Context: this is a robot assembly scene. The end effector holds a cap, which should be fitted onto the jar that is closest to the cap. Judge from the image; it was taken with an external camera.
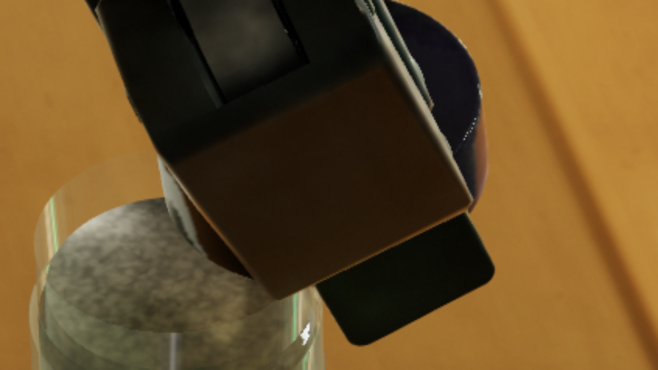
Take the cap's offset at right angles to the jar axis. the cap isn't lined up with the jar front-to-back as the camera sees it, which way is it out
forward, toward the camera
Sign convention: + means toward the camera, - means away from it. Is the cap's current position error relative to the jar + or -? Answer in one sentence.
The error is +.
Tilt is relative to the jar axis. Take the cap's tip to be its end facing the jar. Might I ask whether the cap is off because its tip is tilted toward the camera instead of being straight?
No
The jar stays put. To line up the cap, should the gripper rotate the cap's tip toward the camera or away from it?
Rotate the tip 4° toward the camera.
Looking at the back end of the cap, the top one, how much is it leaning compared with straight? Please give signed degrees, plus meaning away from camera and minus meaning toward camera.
-4°
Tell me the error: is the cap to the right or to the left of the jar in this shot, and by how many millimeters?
To the right, 21.3 millimeters
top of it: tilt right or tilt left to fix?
right
